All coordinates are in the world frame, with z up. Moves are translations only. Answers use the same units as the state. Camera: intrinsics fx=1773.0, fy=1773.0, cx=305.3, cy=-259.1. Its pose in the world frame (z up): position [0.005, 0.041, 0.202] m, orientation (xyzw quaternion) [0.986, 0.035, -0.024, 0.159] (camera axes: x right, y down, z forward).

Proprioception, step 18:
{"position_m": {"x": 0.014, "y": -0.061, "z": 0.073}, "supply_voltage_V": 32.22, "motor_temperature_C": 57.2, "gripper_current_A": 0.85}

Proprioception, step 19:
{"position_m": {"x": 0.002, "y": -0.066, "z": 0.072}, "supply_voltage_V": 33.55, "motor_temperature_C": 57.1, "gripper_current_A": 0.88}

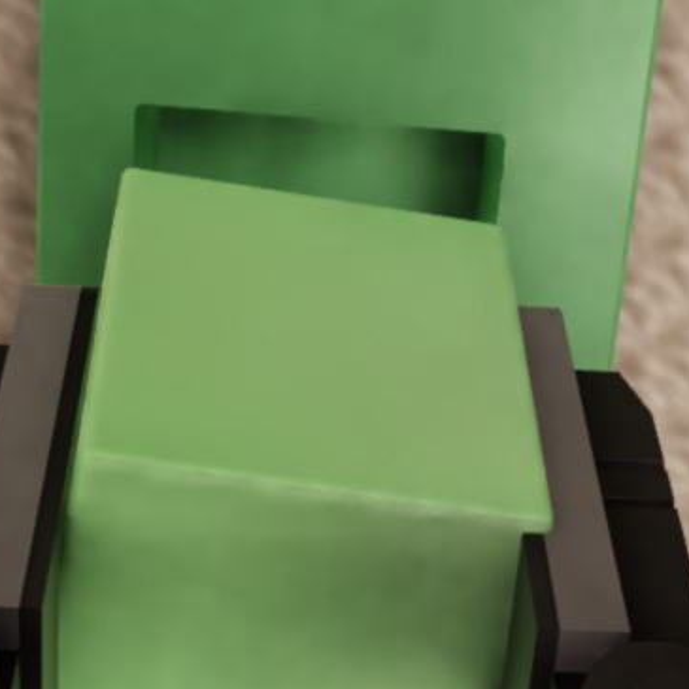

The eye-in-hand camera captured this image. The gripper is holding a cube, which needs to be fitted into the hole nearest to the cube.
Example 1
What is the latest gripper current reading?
0.88 A
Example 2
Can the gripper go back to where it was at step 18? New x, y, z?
{"x": 0.014, "y": -0.061, "z": 0.073}
